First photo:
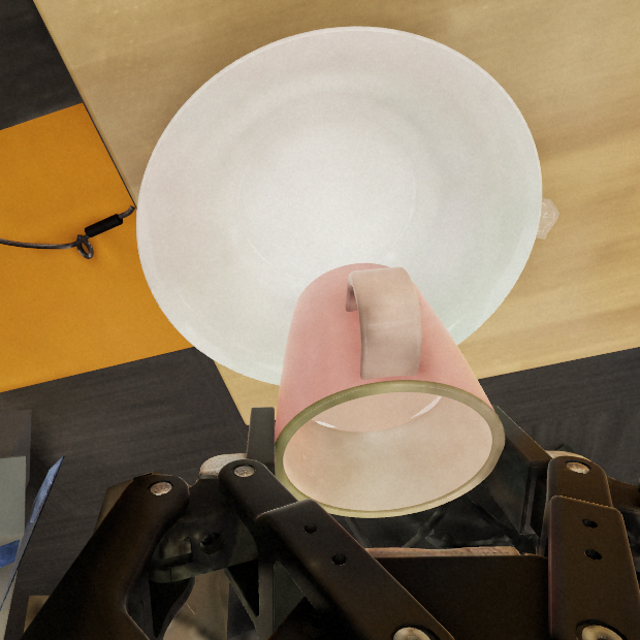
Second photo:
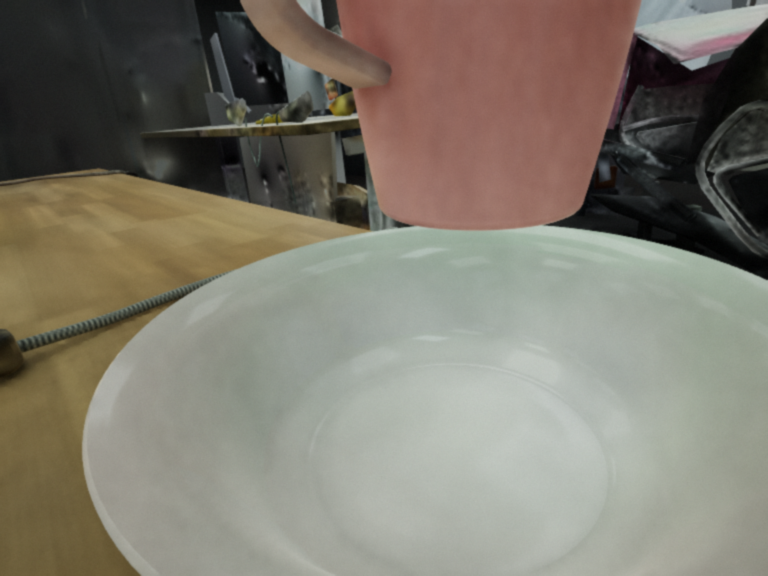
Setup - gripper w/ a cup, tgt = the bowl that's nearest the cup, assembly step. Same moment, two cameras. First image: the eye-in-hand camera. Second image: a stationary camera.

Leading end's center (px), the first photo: (356, 314)
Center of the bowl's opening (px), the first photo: (337, 254)
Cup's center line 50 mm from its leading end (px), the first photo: (377, 416)
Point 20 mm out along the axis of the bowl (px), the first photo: (343, 283)
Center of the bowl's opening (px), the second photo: (447, 305)
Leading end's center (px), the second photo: (476, 206)
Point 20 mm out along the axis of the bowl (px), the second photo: (445, 228)
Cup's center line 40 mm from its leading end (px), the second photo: (481, 26)
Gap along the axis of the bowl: 22 mm
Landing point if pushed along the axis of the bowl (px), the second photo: (476, 286)
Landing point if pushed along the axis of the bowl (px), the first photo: (349, 281)
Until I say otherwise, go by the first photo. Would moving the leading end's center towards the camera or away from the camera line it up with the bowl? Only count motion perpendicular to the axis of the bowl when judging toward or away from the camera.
Towards
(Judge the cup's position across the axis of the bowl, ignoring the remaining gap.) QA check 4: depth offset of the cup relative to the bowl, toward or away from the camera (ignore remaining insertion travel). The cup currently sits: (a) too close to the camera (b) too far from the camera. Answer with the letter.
b
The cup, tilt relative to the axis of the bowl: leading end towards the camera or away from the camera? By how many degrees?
Towards, 1°
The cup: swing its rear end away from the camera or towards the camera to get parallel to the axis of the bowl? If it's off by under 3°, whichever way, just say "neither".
neither
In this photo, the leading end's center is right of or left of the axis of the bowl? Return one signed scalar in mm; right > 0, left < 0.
2
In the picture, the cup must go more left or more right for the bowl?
More left
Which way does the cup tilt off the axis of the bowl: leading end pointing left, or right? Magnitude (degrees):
Right, 1°
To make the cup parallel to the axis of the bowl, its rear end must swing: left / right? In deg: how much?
Right, 1°
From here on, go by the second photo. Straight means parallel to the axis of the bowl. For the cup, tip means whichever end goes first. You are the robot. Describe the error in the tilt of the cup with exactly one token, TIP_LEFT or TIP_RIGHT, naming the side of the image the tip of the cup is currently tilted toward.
TIP_LEFT
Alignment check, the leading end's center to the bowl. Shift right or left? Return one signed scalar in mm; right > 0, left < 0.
-7
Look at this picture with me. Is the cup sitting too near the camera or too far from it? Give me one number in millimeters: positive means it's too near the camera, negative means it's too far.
-12 mm
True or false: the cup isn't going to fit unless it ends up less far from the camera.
True
